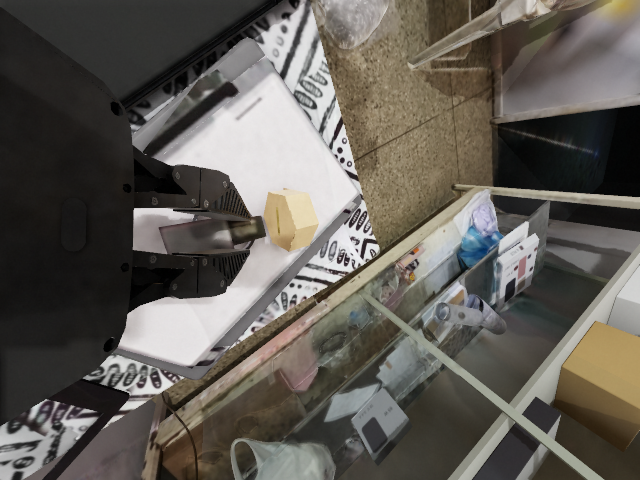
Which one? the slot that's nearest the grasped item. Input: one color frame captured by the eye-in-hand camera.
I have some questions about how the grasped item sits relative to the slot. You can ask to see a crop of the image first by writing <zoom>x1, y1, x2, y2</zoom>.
<zoom>140, 150, 290, 300</zoom>
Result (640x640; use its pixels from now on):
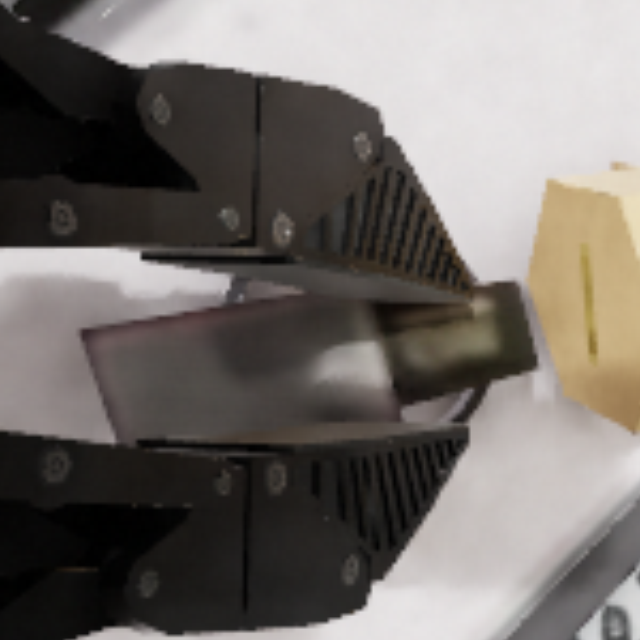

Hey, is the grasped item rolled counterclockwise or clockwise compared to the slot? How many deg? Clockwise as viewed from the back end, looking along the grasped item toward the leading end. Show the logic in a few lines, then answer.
Across its leading end, its midline runs from x=520, y=277 to x=537, y=368
Matched to the slot, that would run from x=524, y=278 to x=533, y=367
So it's rolled about 11° counterclockwise
So: counterclockwise, 11°

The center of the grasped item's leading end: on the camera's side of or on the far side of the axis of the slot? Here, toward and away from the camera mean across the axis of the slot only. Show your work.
Leading end at x=529, y=323, slot at x=589, y=306
Gap along the axis ≈ 8.3 mm
Pushed straight in, it lands at x=559, y=317
Its miss has a component of 31.0 px away from the camera
Scale that way ≈ 1.95 px/mm
Offset = 31.0 / 1.95 = 15.9 mm
So: far side

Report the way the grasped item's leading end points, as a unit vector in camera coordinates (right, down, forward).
[0.75, -0.25, 0.61]

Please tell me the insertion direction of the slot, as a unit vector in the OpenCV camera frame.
[0.76, -0.24, 0.61]
